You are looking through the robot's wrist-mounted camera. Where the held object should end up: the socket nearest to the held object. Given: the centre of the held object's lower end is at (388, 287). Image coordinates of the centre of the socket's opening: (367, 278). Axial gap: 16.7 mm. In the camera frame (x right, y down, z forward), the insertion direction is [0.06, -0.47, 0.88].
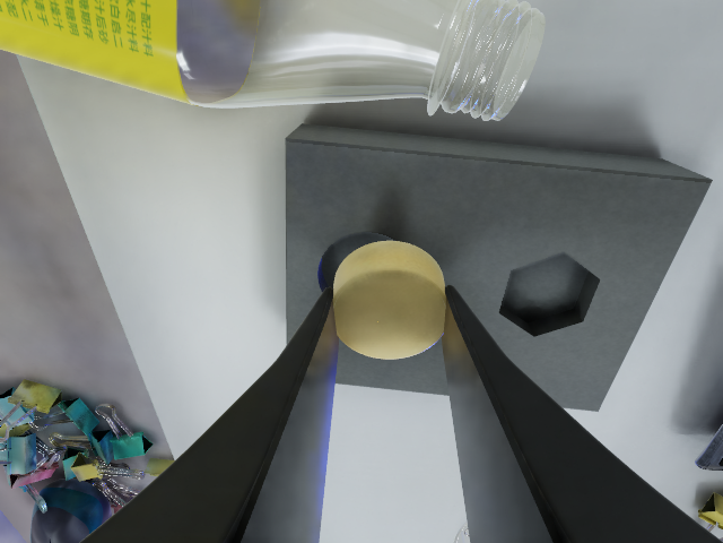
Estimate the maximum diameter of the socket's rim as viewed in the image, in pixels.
99 px
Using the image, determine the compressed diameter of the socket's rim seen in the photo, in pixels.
86 px
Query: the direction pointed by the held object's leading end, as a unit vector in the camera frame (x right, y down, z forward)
[0.04, -0.58, 0.82]
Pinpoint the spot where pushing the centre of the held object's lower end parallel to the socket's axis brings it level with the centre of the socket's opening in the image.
(389, 261)
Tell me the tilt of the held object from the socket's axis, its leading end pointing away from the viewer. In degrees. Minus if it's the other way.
-7
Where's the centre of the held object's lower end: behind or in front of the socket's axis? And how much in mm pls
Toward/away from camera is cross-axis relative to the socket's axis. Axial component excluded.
In front, 7 mm
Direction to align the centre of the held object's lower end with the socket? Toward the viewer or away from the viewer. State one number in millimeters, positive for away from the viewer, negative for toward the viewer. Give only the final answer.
+7
